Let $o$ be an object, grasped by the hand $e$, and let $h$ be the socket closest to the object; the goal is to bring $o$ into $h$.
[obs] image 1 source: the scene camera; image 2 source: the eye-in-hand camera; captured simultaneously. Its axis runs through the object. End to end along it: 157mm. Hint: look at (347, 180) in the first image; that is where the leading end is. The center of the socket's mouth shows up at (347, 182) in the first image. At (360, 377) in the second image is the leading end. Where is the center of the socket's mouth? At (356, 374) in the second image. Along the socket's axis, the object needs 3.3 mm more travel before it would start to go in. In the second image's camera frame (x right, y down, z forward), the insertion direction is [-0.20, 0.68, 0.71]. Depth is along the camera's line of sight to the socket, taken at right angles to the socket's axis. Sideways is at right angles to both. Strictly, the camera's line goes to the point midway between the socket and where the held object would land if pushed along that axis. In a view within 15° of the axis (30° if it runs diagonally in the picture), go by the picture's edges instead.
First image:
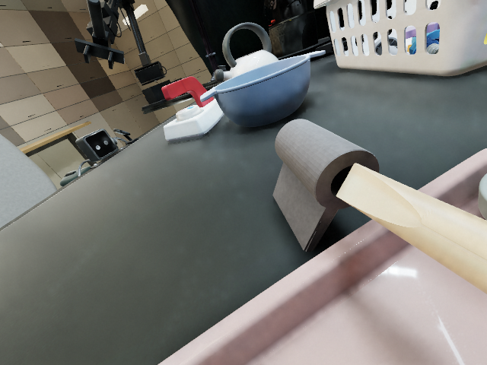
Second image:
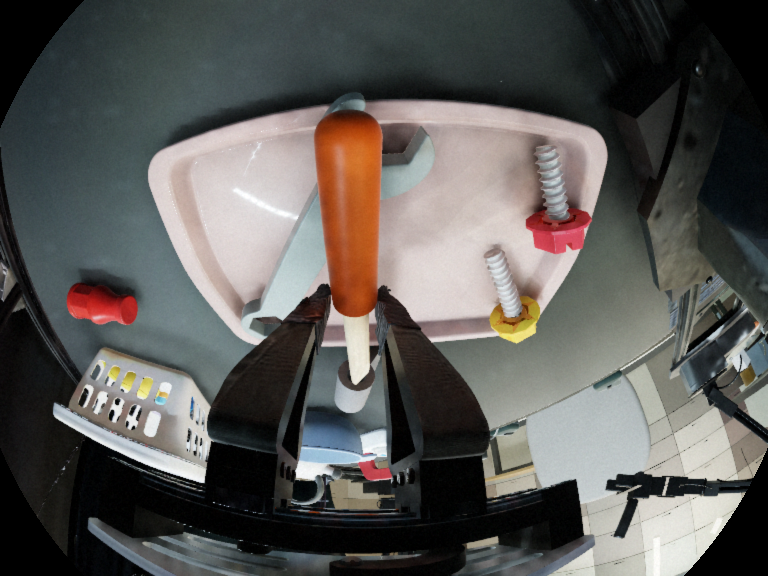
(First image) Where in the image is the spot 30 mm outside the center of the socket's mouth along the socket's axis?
(424, 243)
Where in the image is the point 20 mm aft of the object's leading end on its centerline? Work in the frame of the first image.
(406, 212)
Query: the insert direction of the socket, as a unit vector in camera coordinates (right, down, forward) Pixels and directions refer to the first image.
[-0.18, -0.49, 0.85]
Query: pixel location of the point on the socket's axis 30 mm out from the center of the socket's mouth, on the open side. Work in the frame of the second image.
(362, 351)
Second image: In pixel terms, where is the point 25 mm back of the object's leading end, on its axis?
(359, 359)
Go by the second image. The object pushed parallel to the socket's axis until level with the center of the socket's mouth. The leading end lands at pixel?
(359, 379)
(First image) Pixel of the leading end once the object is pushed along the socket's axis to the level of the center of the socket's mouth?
(341, 176)
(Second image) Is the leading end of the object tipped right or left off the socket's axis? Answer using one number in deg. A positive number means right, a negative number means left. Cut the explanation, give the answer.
9.0
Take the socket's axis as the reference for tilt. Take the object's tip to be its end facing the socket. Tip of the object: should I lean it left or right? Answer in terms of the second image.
Left.
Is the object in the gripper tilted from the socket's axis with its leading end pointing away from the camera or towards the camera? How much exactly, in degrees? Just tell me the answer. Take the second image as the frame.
2.6° away
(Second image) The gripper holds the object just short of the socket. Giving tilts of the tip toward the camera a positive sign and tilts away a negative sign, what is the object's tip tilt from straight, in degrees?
-2.6°
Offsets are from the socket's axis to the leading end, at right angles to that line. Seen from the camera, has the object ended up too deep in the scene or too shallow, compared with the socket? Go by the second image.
Too shallow
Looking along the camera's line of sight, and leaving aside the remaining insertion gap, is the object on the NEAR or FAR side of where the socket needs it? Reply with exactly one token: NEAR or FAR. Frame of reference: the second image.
NEAR
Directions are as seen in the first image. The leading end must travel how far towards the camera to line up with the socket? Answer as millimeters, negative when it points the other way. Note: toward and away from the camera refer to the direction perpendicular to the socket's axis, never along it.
-4.3
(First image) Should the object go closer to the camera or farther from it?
Farther
